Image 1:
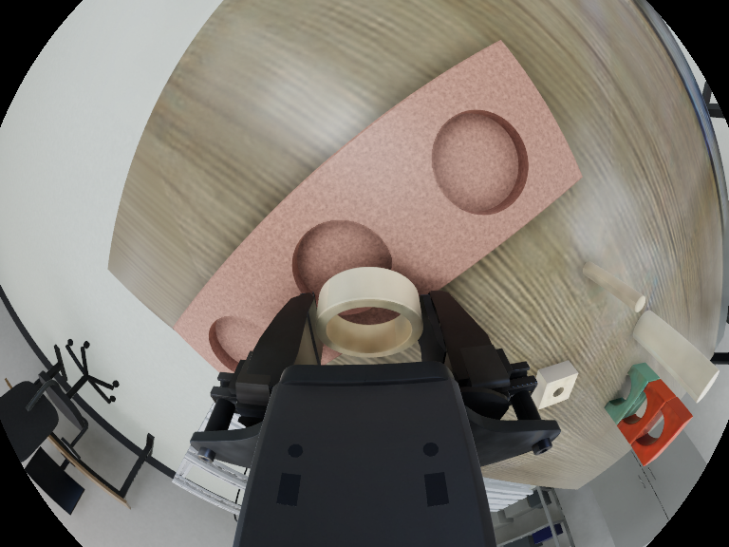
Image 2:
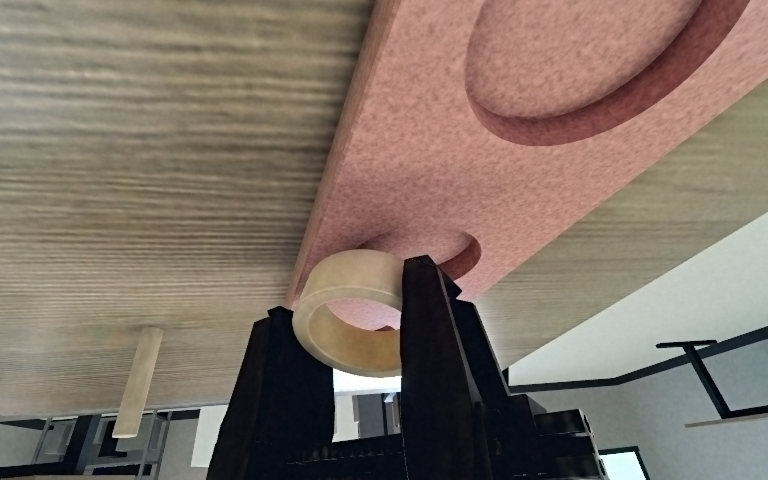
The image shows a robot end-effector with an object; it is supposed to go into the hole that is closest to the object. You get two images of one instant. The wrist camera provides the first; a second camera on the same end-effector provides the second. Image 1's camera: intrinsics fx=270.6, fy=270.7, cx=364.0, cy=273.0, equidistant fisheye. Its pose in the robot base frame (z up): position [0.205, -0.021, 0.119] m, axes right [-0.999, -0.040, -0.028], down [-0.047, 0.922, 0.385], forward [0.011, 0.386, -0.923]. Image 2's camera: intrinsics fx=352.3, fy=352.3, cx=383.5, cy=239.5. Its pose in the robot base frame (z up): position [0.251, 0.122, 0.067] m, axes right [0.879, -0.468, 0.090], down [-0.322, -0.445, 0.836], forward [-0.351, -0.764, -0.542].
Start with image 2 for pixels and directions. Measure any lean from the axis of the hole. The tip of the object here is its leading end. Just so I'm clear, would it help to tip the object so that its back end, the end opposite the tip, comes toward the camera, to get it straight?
No
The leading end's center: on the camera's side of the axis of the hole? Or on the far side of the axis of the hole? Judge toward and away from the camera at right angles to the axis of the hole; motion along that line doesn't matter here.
Camera's side
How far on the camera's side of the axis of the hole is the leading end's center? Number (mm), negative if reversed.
+3
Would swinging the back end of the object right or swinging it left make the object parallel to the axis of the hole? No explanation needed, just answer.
Right
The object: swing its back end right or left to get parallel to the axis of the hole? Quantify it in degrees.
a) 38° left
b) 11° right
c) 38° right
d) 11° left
b
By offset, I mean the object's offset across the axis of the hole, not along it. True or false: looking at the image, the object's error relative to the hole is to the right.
False
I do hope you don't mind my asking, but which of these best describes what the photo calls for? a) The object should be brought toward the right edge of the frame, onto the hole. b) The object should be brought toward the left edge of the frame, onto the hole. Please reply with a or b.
a
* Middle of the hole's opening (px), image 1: x=341, y=270
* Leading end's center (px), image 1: x=369, y=301
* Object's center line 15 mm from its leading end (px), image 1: x=369, y=333
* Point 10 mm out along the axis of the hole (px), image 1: x=339, y=280
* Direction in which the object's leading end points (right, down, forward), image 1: [0.00, -0.71, 0.70]
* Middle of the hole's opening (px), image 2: x=413, y=263
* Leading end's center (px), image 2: x=372, y=298
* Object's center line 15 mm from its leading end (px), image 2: x=363, y=338
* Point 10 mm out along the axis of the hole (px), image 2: x=418, y=291
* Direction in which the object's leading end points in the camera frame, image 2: [0.13, -0.62, 0.78]
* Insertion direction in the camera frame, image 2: [-0.09, -0.84, 0.54]
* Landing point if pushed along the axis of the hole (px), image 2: x=369, y=265
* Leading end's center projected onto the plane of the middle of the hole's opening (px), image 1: x=369, y=289
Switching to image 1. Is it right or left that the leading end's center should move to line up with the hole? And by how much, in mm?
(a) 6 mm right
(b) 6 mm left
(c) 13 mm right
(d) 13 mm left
d
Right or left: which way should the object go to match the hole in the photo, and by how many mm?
Left, 13 mm
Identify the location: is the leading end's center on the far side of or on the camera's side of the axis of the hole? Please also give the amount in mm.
Far side, 7 mm
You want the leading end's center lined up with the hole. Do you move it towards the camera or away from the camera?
Towards
